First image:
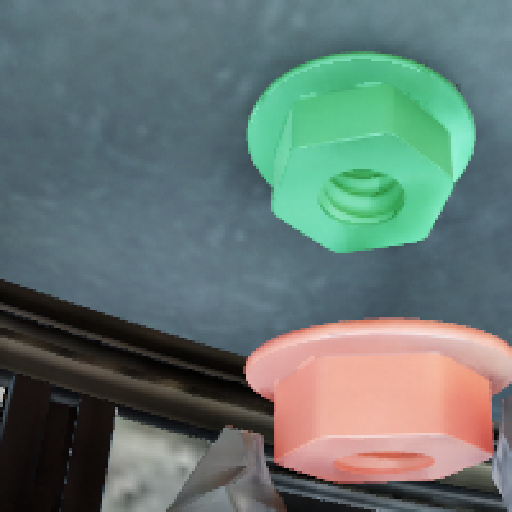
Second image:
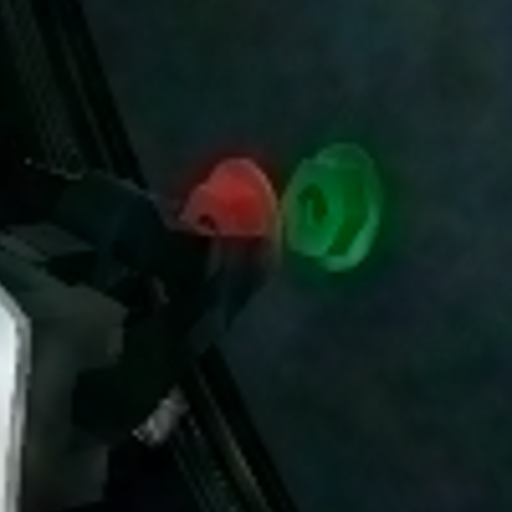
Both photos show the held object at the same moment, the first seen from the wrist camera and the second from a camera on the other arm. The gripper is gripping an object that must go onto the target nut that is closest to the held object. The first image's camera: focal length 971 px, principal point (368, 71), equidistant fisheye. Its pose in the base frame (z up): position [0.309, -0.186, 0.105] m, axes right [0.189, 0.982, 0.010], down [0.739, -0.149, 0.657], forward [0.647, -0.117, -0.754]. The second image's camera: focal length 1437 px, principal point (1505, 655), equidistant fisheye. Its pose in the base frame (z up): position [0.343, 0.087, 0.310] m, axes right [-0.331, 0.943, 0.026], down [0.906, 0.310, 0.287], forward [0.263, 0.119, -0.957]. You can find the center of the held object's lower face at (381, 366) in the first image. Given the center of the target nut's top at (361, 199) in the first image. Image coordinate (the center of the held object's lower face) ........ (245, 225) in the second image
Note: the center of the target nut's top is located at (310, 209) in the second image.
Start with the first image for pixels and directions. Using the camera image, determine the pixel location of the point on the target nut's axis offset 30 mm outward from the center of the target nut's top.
(362, 381)

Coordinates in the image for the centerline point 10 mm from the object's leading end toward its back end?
(383, 441)

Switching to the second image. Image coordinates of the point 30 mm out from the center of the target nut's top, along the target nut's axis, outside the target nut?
(232, 214)

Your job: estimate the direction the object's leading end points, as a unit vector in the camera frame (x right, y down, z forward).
[0.08, -0.46, 0.88]

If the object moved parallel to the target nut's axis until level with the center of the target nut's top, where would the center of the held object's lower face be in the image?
(313, 219)

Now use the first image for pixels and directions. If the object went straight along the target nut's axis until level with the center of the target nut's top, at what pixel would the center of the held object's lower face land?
(378, 209)

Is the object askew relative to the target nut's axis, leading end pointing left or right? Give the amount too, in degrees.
0 degrees

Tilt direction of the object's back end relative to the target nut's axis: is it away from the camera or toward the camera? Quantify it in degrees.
away, 12 degrees

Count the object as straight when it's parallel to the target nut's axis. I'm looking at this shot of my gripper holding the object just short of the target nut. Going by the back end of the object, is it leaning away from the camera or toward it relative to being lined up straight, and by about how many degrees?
Away from the camera, 12°

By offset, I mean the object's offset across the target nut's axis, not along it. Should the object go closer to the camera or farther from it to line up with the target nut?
Closer

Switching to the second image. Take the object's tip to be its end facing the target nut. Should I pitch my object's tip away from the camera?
Yes.

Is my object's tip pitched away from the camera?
No.

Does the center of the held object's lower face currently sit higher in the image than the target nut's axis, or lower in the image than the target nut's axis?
lower

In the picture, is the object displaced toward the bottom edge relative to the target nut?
Yes

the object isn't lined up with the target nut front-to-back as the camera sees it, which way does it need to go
back, away from the camera

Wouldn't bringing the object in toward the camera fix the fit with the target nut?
No
